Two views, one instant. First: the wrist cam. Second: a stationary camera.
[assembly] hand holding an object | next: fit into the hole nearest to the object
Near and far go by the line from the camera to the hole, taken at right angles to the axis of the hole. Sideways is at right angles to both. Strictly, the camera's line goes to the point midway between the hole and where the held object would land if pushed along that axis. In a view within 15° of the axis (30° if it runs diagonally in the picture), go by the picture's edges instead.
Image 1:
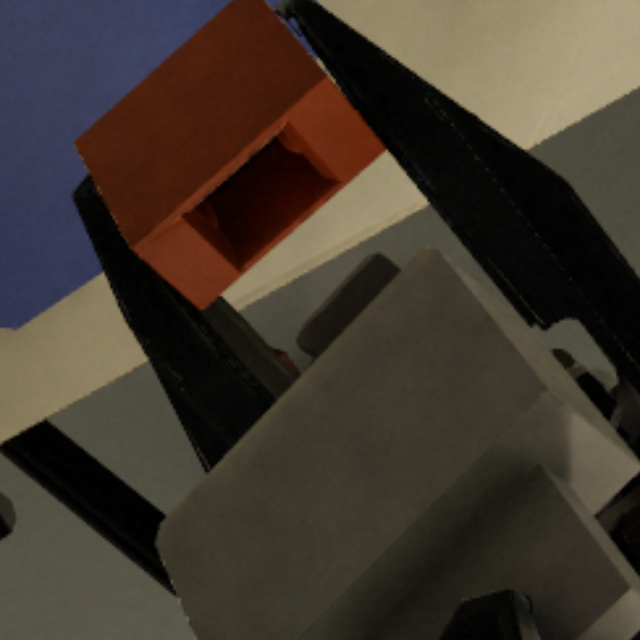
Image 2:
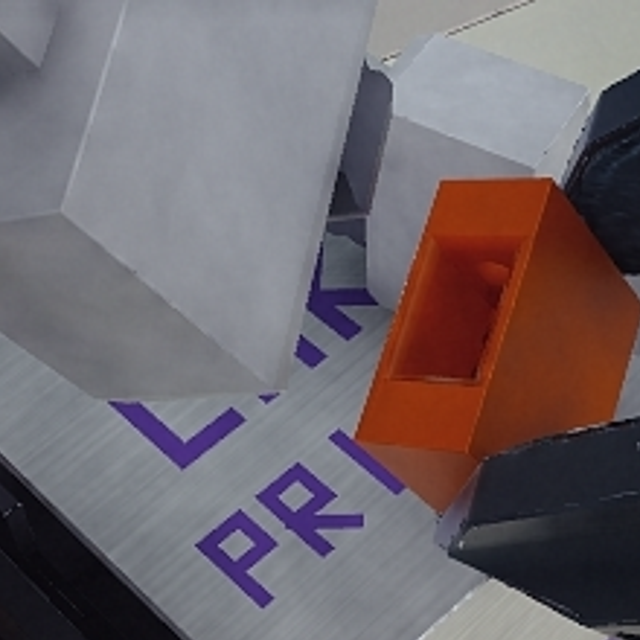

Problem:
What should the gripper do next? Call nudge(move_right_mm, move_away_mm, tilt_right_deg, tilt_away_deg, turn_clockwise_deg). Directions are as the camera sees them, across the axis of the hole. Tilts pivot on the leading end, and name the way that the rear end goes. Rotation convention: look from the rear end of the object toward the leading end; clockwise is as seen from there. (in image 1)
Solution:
nudge(-2.0, -1.6, 0, 0, 7)
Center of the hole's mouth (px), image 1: (262, 197)
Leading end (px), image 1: (349, 299)
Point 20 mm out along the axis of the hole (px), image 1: (316, 281)
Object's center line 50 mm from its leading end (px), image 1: (545, 585)
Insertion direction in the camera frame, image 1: [-0.44, -0.64, 0.63]
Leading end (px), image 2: (358, 169)
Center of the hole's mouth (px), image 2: (454, 307)
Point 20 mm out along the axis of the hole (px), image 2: (358, 208)
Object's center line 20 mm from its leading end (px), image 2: (239, 38)
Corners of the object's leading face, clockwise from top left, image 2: (341, 118), (400, 108), (375, 223), (315, 231)
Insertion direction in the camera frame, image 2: [0.52, 0.42, 0.74]
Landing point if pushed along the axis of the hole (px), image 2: (474, 293)
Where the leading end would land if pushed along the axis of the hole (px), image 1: (281, 197)
